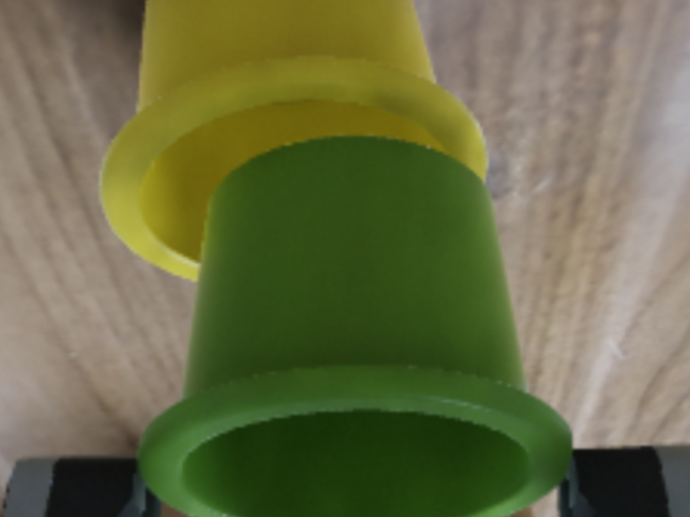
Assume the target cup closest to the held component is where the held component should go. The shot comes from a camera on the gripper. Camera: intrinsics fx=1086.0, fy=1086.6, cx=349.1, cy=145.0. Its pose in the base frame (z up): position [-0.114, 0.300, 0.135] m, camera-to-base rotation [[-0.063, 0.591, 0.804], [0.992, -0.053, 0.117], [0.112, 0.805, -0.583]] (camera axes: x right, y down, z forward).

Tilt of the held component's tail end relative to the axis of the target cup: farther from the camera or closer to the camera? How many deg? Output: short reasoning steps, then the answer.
Leading end at (350, 217)
30 mm back along its center line: (355, 427)
If it were straight, that would be at (378, 426)
The difference has a component of 0.6 px closer to the camera
At about 3.08 px/mm, that's 0.6 / 3.08 = 0.2 mm
Its tail end leans asin(0.2 / 30) = 0° that way
So: 0°
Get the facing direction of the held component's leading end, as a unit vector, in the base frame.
[0.00, 0.09, -1.00]
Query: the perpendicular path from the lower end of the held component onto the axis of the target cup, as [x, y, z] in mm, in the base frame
[3.5, -6.7, 0.0]
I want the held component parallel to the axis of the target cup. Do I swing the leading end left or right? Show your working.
Leading end at (350, 217)
30 mm back along its center line: (355, 427)
If it were straight, that would be at (378, 426)
The difference has a component of 23.1 px left
At about 8.24 px/mm, that's 23.1 / 8.24 = 2.8 mm
Its tail end leans asin(2.8 / 30) = 5° that way, so its leading end points right
So: Left
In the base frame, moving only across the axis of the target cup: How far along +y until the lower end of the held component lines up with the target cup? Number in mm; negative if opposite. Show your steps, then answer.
Move right ≈ -7.0 mm, along [-0.11, 0.99, 0.00]
Move farther from the camera ≈ 2.7 mm, along [0.99, 0.11, 0.00]
y: -7.0 × 0.99 + 2.7 × 0.11 = -6.6 mm
So: -6.6
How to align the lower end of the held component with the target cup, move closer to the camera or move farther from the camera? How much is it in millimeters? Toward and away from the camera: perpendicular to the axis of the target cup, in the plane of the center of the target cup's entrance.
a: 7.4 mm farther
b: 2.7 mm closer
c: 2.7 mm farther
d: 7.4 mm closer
c
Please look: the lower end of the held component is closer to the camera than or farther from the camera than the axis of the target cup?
Closer
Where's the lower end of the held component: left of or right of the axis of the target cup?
Right
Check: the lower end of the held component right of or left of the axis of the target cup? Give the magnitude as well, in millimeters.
7.0 mm right
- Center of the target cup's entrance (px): (297, 200)
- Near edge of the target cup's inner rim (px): (283, 103)
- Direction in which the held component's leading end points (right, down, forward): [-0.02, -0.81, 0.59]
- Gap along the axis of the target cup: 5.6 mm
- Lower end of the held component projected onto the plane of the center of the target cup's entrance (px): (345, 183)
